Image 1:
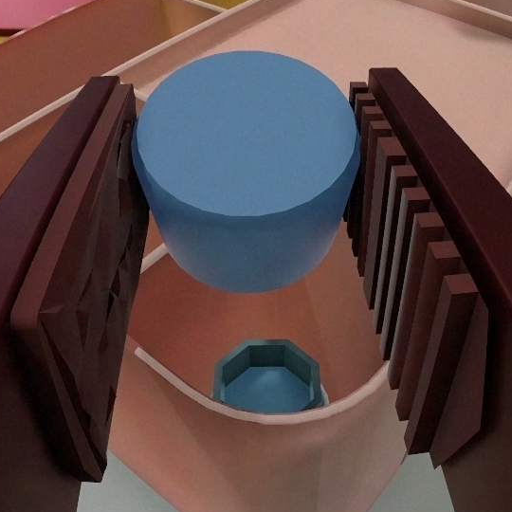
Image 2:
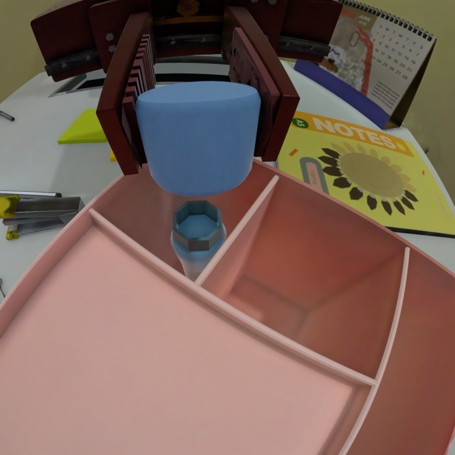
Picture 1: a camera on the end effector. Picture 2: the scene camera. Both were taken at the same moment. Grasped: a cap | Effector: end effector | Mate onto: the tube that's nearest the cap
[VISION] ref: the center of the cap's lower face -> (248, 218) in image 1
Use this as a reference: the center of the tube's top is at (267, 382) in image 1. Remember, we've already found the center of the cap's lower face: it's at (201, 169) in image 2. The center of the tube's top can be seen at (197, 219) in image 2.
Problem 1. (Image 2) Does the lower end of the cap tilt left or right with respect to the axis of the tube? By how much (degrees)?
Right, 1°

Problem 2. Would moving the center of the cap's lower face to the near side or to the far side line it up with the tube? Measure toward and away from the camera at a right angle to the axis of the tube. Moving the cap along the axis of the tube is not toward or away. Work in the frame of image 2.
Far side

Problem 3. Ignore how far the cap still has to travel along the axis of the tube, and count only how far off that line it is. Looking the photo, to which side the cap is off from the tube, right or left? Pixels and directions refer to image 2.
Right

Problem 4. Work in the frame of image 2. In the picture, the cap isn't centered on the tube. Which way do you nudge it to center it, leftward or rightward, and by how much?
Leftward, 2.1 mm

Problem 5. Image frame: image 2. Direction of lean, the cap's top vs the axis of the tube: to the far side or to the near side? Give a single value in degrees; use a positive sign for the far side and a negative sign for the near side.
+13

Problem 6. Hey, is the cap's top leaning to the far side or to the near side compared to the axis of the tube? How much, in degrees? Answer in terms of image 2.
Far side, 13°
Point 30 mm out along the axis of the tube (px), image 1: (263, 278)
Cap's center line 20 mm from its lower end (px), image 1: (246, 128)
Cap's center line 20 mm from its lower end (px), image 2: (197, 93)
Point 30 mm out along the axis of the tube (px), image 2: (193, 161)
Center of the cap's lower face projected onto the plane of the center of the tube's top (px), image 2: (203, 236)
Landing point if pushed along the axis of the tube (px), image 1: (255, 345)
